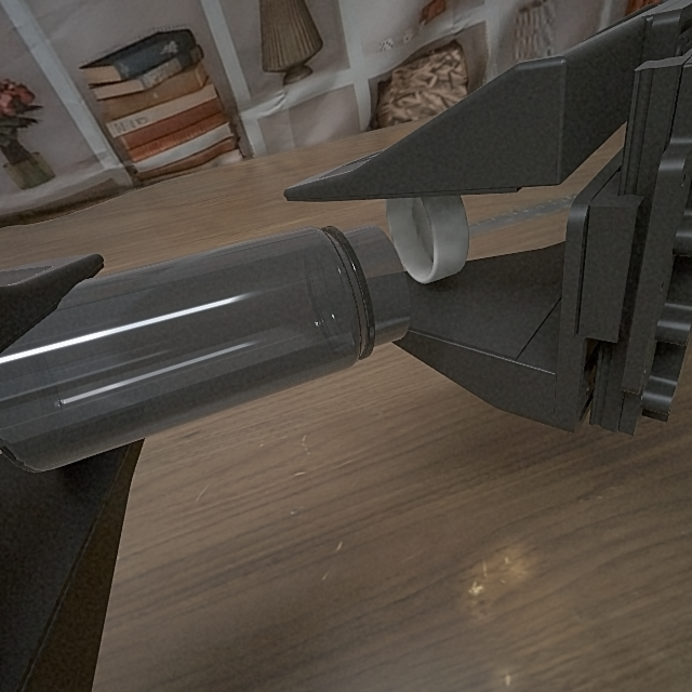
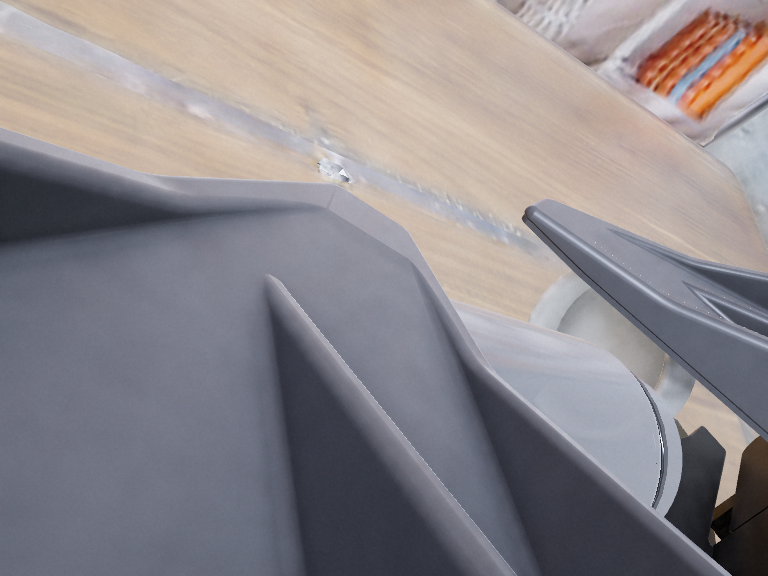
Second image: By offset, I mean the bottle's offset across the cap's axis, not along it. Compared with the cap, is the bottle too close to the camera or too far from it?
Too close

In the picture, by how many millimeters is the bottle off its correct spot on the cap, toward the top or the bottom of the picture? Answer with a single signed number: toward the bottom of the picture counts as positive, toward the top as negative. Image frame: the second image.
+19.0 mm

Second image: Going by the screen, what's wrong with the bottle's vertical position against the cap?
It's low

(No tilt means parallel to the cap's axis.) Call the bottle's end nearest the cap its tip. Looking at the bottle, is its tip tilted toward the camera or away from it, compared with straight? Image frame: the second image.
away

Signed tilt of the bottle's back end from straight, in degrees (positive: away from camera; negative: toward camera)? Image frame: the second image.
-7°
